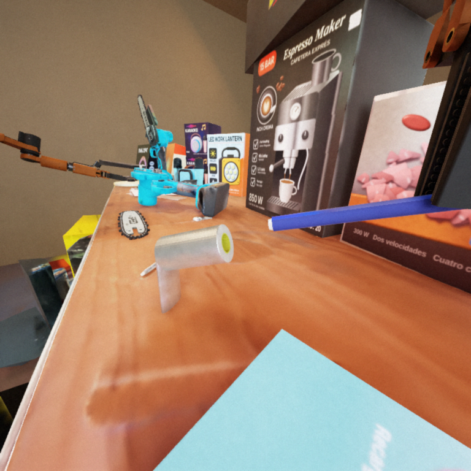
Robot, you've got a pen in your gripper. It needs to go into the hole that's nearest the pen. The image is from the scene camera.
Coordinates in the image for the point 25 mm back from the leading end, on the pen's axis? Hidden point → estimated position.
(309, 219)

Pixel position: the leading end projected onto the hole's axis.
(271, 235)

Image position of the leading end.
(269, 224)

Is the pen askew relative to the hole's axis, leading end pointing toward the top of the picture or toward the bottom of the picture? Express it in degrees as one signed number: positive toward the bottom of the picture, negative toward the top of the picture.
-3

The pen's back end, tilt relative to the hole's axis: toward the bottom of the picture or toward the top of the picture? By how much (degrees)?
3° down

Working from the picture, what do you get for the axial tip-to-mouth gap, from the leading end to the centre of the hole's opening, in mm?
33.2

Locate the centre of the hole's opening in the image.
(226, 243)

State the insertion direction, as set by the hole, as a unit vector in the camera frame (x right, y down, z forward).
[-0.92, 0.17, 0.35]

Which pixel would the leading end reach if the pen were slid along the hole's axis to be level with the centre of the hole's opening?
(222, 233)
